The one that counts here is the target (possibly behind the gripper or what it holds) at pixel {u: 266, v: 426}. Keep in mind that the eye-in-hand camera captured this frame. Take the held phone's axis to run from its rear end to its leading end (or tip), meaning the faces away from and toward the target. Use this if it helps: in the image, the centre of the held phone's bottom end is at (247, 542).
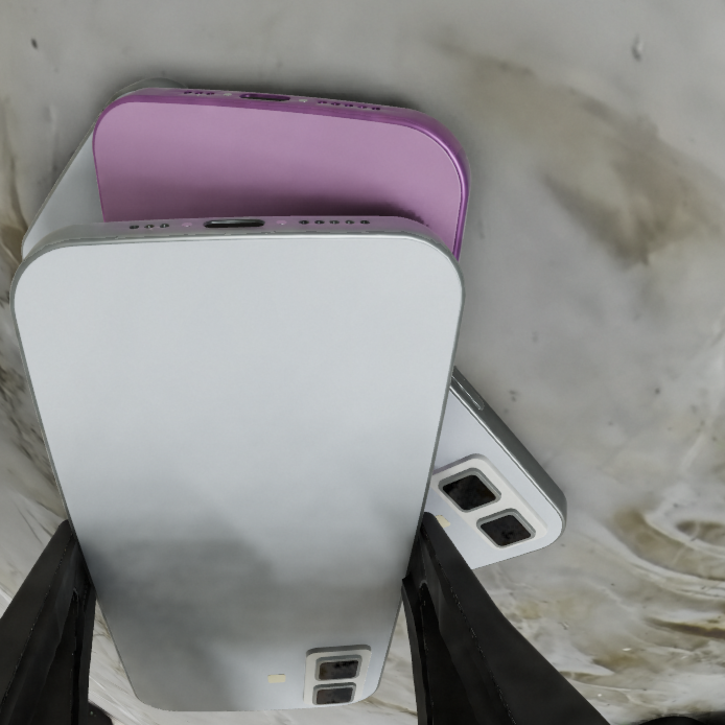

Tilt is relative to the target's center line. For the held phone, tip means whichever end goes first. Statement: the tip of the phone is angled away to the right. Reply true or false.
false
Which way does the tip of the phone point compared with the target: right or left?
Left
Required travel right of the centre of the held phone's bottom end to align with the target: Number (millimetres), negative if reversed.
-8
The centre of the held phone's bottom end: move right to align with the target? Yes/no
no
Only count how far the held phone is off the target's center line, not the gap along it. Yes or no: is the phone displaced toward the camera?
No
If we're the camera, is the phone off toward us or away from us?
away from us
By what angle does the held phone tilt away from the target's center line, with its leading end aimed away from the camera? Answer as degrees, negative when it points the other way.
14
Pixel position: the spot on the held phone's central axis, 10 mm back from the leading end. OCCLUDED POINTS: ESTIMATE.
(248, 578)
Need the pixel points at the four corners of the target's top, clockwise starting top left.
(80, 94), (478, 129), (383, 620), (173, 554)
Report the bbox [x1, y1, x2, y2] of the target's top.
[80, 94, 478, 620]
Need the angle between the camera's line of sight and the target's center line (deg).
50 degrees
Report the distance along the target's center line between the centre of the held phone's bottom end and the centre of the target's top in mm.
23 mm
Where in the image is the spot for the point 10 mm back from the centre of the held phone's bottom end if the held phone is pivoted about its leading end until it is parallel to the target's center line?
(229, 578)
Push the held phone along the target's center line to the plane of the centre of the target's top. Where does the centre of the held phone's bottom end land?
(284, 467)
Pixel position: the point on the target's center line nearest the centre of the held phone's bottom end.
(225, 501)
